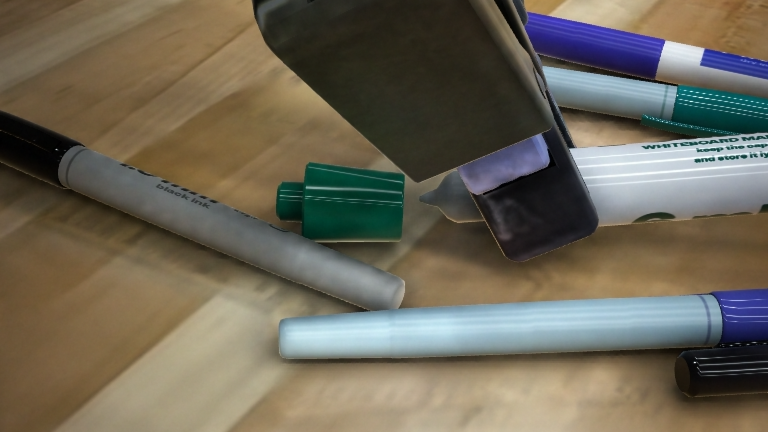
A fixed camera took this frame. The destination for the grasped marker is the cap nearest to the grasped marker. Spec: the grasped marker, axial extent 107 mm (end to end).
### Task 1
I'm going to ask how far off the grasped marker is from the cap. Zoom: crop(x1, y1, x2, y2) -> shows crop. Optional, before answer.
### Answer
crop(350, 120, 480, 250)
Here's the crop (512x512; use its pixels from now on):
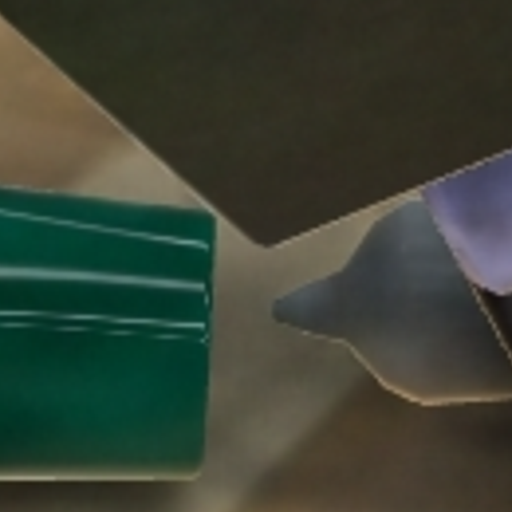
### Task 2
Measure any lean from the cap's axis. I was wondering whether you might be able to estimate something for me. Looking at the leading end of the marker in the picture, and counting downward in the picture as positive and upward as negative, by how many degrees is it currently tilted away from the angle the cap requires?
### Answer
+7°
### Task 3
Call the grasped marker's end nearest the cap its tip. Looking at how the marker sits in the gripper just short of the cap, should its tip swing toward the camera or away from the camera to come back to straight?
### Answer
Its tip should swing 4° toward the camera.
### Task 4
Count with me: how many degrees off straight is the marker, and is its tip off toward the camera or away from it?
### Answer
4 degrees, away from the camera.
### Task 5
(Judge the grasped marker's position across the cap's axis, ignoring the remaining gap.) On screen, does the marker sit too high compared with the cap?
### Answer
Yes
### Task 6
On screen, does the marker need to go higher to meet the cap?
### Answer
No
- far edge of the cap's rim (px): (205, 344)
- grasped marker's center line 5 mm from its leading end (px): (360, 305)
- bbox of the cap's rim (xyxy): [201, 223, 213, 466]
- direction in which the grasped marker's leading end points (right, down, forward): [-0.99, 0.08, 0.08]
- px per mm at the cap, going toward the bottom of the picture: 17.3
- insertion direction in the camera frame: [-1.00, -0.05, 0.00]
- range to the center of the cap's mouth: 22.2 cm
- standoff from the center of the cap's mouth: 4 mm
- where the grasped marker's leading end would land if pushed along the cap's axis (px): (209, 308)
